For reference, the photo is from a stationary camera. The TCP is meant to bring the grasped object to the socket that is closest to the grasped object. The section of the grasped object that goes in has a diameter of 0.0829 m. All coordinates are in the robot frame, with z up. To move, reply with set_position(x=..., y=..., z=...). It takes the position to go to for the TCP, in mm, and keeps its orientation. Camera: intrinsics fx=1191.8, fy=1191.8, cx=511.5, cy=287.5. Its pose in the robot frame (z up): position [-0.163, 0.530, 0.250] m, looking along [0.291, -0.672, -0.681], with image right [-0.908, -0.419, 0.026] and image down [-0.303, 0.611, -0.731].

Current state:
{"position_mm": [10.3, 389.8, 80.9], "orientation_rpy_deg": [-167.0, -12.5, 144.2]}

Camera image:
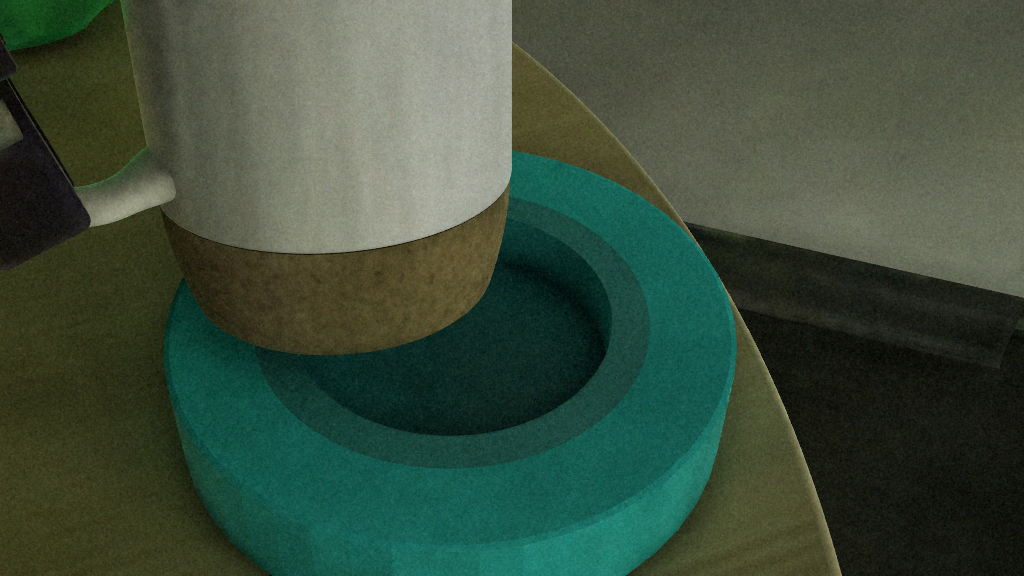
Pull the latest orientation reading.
[-167.0, -12.5, 144.2]
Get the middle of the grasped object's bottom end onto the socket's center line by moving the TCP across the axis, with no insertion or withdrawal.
set_position(x=-15.3, y=379.1, z=80.9)
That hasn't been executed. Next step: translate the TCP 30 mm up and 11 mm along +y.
set_position(x=10.3, y=400.8, z=110.9)
